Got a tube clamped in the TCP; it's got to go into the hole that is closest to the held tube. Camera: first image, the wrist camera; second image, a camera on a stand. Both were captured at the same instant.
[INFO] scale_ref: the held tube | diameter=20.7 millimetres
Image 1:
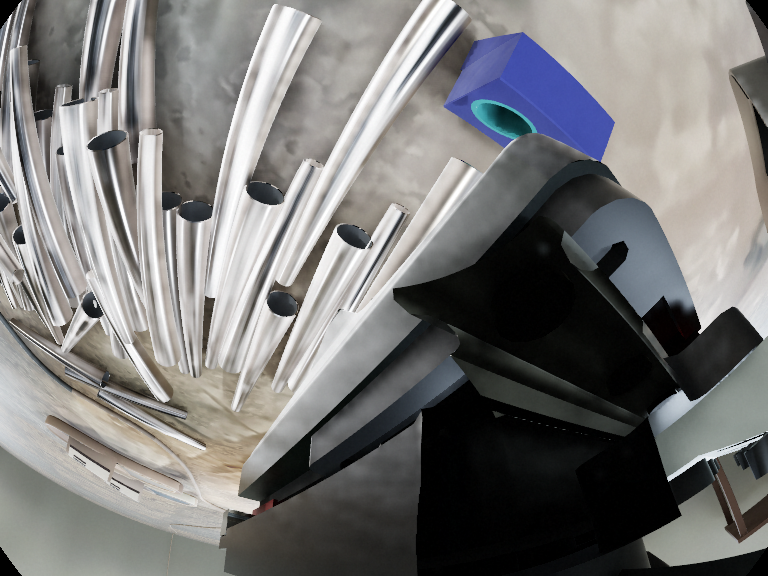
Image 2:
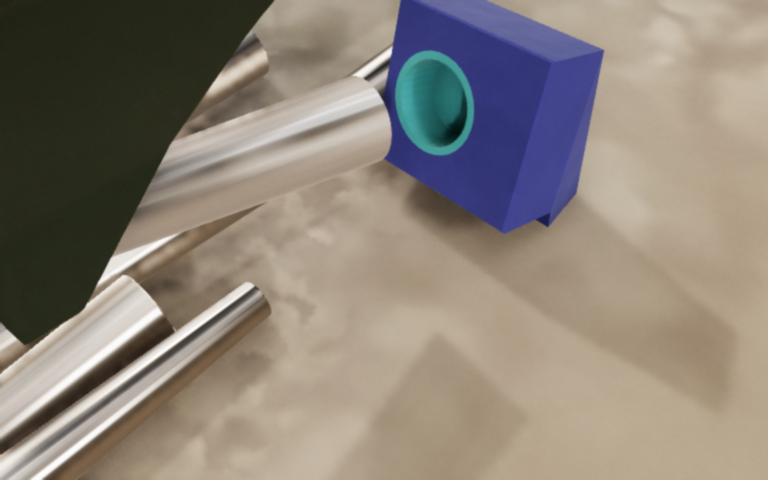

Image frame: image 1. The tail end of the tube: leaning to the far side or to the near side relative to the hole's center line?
Far side
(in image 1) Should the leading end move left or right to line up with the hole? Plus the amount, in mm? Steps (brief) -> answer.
Leading end at (476, 173), hole at (503, 121)
Gap along the axis ≈ 23.5 mm
Pushed straight in, it lands at (502, 120)
Its miss has a component of 1.5 px left
Scale that way ≈ 2.77 px/mm
Offset = 1.5 / 2.77 = 0.5 mm
Answer: Right, 0.5 mm
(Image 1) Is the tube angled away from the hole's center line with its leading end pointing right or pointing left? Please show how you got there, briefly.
Leading end at (476, 173)
10 mm back along its center line: (460, 196)
If it were straight, that would be at (464, 198)
The difference has a component of 3.7 px left
At about 2.86 px/mm, that's 3.7 / 2.86 = 1.3 mm
Its tail end leans asin(1.3 / 10) = 7° that way, so its leading end points right
Answer: Right
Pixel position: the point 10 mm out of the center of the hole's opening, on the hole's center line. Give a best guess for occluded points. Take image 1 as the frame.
(493, 143)
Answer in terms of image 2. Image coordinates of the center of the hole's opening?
(432, 103)
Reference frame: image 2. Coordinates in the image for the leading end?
(364, 119)
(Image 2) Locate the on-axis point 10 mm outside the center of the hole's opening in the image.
(405, 111)
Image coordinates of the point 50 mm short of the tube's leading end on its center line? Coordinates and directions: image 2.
(169, 190)
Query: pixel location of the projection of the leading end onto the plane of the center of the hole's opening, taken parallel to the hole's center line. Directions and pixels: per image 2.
(431, 102)
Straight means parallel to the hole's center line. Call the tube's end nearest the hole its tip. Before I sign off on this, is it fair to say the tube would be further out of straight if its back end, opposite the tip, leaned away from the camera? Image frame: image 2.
Yes
